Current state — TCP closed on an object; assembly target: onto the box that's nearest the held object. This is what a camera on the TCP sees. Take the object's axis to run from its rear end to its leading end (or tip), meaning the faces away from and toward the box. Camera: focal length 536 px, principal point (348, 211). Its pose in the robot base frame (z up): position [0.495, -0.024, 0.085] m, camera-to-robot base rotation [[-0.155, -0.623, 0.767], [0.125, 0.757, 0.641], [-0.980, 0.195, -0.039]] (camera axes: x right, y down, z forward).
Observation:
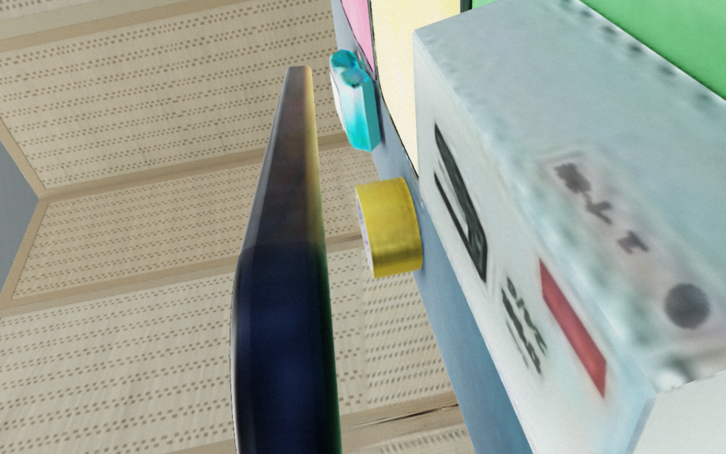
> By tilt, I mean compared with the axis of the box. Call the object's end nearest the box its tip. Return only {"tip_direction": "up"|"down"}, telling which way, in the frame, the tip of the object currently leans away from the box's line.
{"tip_direction": "down"}

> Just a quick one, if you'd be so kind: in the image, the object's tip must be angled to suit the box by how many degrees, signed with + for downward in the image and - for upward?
-7°

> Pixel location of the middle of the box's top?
(477, 241)

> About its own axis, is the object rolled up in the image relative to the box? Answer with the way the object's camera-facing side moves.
yes

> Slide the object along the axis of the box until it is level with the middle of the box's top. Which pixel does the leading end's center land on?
(476, 240)

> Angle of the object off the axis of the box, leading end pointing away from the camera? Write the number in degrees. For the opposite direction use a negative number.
1

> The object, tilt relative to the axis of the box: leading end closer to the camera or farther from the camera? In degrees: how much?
1° farther

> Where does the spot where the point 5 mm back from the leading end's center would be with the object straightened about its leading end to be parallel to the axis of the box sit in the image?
(307, 274)

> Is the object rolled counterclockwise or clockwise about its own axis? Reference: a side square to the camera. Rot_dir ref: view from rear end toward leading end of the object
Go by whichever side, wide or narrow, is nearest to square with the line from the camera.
clockwise

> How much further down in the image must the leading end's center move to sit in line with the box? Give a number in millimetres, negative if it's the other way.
0.3

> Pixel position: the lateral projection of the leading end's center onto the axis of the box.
(327, 271)

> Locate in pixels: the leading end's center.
(327, 270)

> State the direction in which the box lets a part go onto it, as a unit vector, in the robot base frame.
[0.00, 0.00, -1.00]

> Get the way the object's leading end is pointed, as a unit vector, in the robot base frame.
[-0.07, 0.10, -0.99]

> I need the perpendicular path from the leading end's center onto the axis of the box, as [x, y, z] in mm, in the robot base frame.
[-0.5, 0.0, 0.0]

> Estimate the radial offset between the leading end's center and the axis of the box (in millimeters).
0.5
